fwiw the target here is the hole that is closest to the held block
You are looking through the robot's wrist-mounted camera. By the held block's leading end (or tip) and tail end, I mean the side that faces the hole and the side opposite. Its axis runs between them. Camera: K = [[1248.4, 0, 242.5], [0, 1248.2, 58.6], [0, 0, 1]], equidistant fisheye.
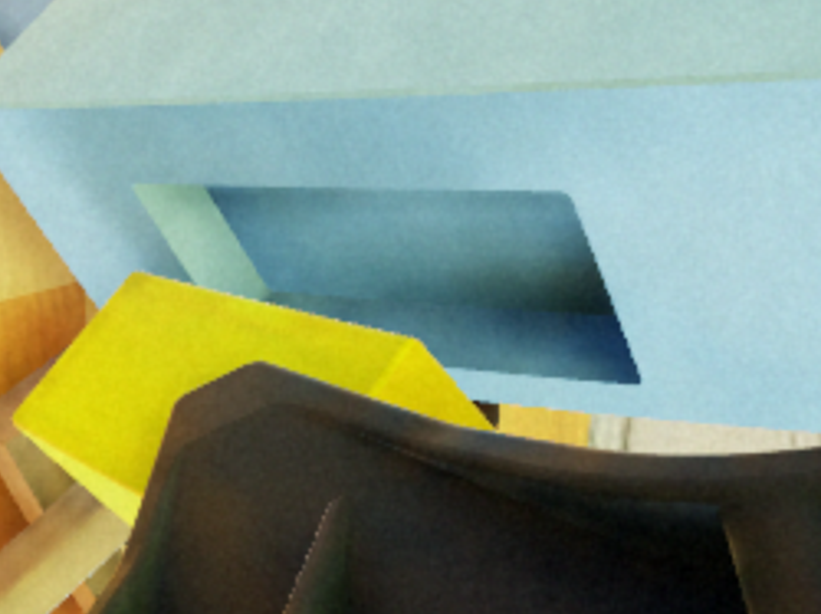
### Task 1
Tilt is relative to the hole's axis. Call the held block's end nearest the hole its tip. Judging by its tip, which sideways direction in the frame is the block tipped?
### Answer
Right
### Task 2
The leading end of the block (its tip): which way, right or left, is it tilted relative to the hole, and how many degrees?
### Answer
Right, 5°
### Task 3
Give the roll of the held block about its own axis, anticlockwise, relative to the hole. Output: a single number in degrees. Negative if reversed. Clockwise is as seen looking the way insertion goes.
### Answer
+9
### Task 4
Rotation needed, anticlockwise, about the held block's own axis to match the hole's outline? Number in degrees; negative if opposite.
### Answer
-9
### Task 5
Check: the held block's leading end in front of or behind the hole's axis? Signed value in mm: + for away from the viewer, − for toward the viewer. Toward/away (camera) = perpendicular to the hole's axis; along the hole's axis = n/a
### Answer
+12.0
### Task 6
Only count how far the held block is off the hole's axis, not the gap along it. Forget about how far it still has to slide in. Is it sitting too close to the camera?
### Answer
No
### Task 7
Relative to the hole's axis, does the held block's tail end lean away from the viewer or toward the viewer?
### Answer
Away
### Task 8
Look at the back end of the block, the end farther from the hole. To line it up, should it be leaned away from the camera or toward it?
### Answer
Toward it
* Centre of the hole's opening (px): x=372, y=281
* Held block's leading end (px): x=319, y=367
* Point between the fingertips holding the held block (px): x=299, y=456
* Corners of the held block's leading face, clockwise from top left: x=133, y=266, x=418, y=333, x=546, y=484, x=253, y=389
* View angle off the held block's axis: 75 degrees
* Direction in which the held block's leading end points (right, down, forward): [0.59, -0.69, 0.41]
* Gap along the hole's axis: 7.4 mm
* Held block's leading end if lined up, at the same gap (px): x=345, y=327
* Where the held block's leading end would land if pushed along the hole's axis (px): x=345, y=324
